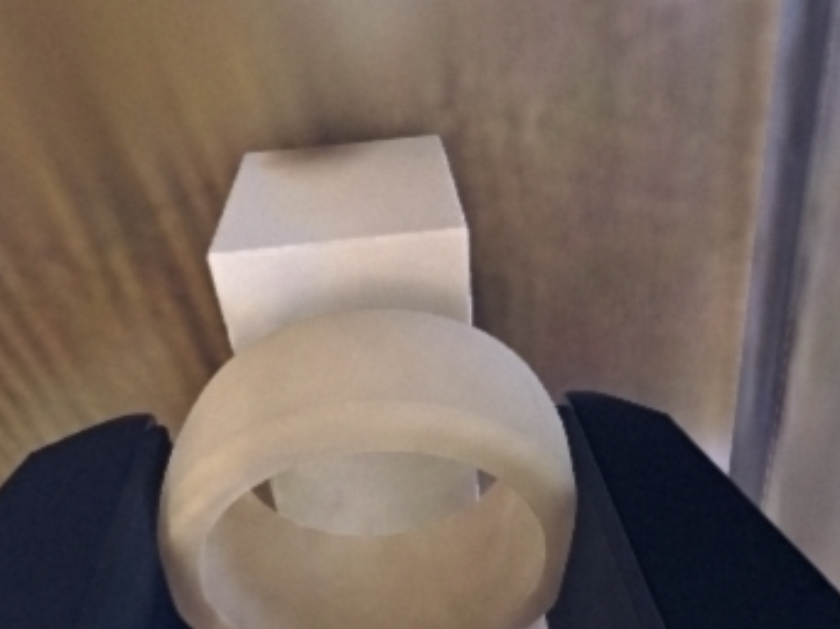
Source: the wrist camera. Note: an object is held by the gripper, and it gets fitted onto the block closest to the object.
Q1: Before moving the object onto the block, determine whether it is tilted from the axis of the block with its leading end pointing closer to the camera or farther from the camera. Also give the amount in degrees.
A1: 0 degrees
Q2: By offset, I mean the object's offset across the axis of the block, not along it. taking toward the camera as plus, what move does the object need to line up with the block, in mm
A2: -8 mm
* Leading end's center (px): (375, 444)
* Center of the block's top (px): (368, 429)
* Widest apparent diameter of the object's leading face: 360 px
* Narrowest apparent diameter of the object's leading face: 254 px
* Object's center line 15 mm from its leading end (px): (376, 568)
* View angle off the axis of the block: 47 degrees
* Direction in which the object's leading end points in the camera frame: [-0.08, -0.49, 0.87]
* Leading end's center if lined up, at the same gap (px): (369, 491)
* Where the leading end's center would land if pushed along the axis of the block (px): (373, 385)
